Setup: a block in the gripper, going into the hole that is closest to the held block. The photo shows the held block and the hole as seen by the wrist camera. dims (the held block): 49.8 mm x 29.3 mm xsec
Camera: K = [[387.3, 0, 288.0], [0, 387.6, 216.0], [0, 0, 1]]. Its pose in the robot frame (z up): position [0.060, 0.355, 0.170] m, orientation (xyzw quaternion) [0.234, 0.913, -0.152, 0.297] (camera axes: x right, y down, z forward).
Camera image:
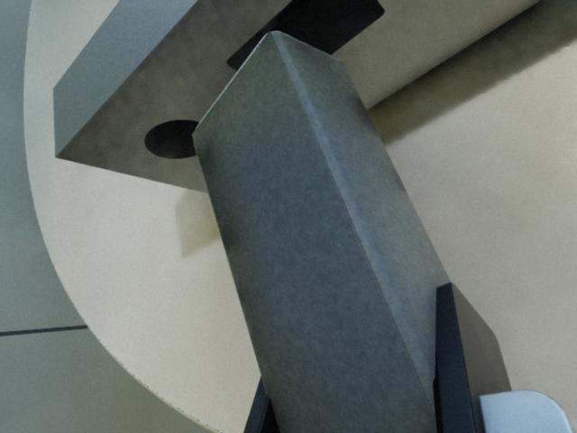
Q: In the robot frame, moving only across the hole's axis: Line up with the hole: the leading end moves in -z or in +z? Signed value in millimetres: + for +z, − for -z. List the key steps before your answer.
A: Move right ≈ 19.3 mm, along [-0.87, 0.12, -0.47]
Move away from the camera ≈ 0.7 mm, along [0.47, -0.07, -0.88]
z: 19.3 × -0.47 + 0.7 × -0.88 = -9.7 mm
=> -9.7

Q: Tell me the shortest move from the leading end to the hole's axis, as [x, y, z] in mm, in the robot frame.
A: [-16.5, 2.3, -9.7]

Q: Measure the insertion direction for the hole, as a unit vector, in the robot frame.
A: [-0.14, -0.99, 0.00]

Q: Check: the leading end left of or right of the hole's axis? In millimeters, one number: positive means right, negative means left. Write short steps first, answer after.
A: Leading end at [261, 93], hole at [304, 38]
Gap along the axis ≈ 16.9 mm
Pushed straight in, it lands at [251, 54]
Its miss has a component of 55.6 px left
Scale that way ≈ 2.89 px/mm
Offset = 55.6 / 2.89 = 19.2 mm
=> -19.2

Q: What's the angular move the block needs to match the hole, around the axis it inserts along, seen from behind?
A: 10 degrees clockwise

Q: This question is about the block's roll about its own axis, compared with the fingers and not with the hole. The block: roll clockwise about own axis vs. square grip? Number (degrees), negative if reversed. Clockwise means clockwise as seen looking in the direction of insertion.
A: -9

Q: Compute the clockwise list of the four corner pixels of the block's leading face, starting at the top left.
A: [269, 24], [335, 56], [255, 140], [191, 128]

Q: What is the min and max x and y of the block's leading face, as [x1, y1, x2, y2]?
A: [191, 24, 335, 140]

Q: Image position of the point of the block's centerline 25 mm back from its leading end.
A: [284, 154]

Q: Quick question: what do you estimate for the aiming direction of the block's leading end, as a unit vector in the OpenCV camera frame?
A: [-0.32, -0.88, 0.35]

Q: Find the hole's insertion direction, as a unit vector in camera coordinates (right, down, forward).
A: [-0.24, -0.91, 0.35]

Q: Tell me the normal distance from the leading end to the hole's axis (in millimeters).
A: 19.3
